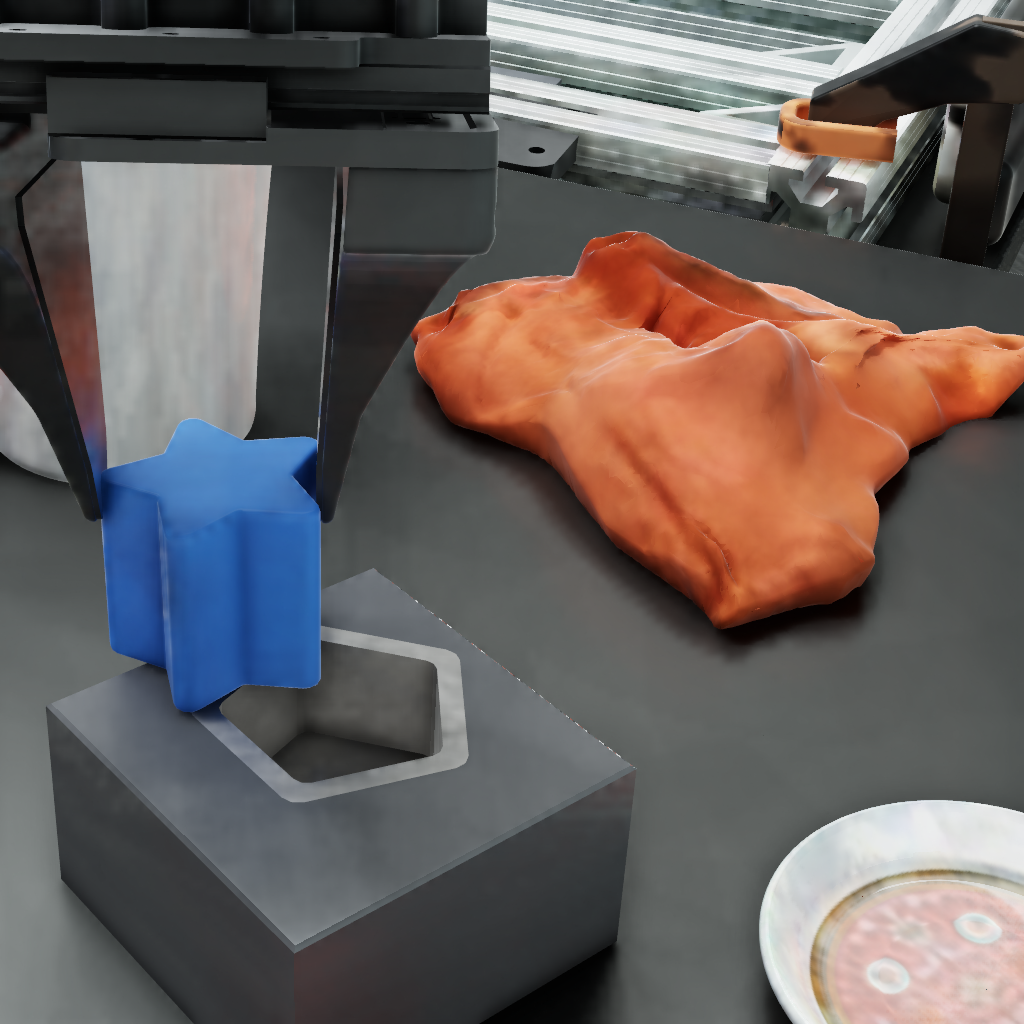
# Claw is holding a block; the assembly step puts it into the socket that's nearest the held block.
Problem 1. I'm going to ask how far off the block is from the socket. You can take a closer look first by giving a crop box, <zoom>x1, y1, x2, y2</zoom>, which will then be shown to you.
<zoom>20, 280, 630, 890</zoom>
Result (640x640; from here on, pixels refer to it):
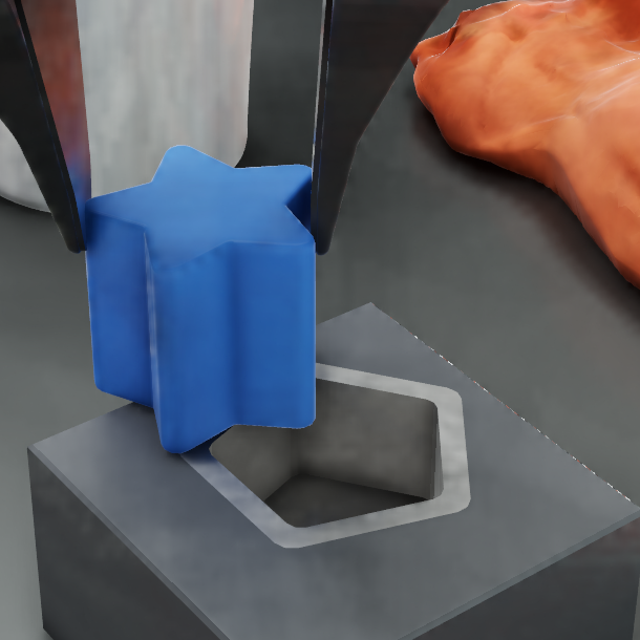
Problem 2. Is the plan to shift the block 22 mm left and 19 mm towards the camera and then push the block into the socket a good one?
Not yet. That move goes the wrong way. Move the block 22 mm right and 19 mm towards the camera. Then push it straight in.
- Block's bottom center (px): (215, 384)
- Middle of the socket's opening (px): (335, 448)
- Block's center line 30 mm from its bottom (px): (211, 250)
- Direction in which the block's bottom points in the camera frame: [-0.05, 0.84, 0.54]
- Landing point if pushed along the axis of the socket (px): (215, 386)
